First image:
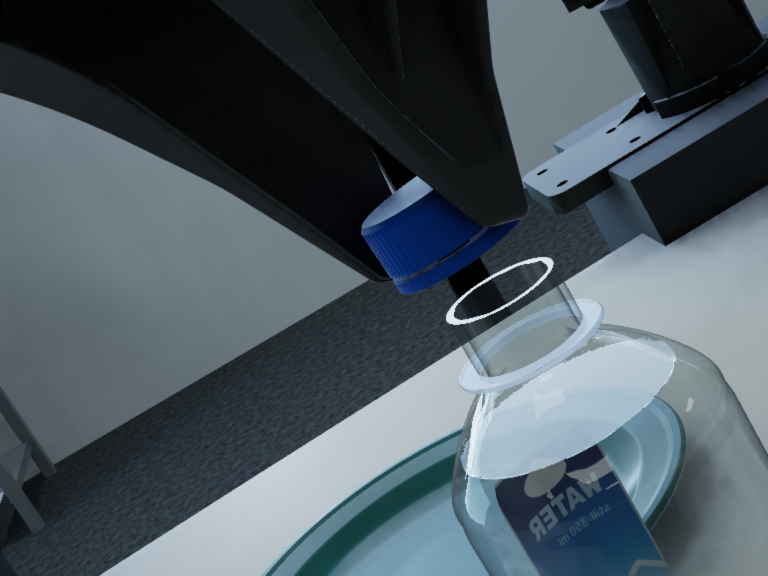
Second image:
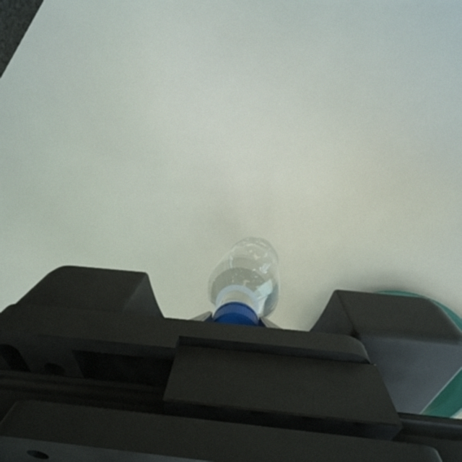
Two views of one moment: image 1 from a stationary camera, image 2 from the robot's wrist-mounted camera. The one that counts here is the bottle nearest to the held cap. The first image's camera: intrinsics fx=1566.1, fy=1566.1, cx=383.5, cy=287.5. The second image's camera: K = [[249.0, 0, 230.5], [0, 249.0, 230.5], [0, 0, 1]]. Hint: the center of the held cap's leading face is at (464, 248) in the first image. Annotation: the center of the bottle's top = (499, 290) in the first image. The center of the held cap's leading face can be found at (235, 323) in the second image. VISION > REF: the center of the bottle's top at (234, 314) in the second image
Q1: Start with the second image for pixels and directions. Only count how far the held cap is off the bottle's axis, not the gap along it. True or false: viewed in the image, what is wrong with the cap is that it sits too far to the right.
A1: True
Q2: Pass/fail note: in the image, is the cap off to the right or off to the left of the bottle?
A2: Off to the right
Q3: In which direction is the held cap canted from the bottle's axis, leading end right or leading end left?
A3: left
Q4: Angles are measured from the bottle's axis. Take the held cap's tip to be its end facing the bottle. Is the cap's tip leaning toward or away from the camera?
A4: It's leaning away from the camera.
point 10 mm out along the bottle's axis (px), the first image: (474, 247)
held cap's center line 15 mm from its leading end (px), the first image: (420, 186)
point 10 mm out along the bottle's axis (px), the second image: (231, 322)
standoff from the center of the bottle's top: 10.2 mm
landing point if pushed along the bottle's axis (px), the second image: (238, 315)
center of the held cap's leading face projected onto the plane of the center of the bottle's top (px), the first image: (489, 292)
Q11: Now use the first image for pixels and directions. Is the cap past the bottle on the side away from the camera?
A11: Yes
